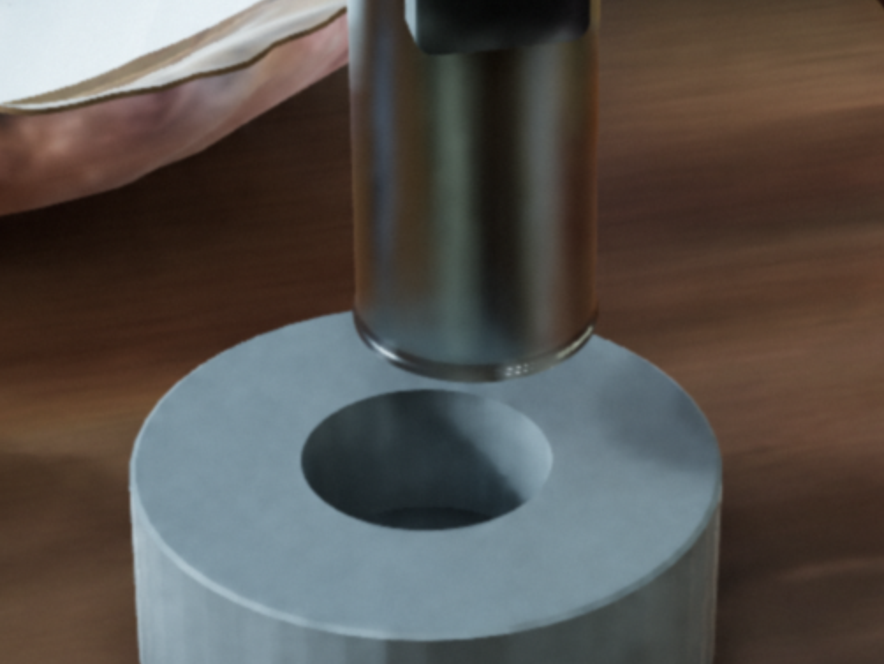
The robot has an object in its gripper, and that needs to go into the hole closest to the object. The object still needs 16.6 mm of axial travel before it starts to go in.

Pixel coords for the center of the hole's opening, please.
(426, 457)

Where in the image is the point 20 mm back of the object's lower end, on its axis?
(475, 186)

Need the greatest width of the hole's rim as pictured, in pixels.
250

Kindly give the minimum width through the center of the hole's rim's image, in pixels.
140

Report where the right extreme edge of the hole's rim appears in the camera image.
(552, 457)

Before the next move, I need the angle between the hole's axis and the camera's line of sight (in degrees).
56

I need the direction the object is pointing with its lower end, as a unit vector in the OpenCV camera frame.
[0.00, 0.83, 0.55]

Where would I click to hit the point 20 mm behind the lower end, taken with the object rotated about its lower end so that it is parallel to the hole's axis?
(476, 184)

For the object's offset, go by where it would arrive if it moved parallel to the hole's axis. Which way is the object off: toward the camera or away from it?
Away from the camera, 9.7 mm.

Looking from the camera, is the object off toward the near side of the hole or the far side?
Far side

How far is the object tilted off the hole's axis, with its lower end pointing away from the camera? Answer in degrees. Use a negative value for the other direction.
2

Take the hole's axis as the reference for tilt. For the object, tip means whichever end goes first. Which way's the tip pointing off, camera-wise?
Away from the camera.
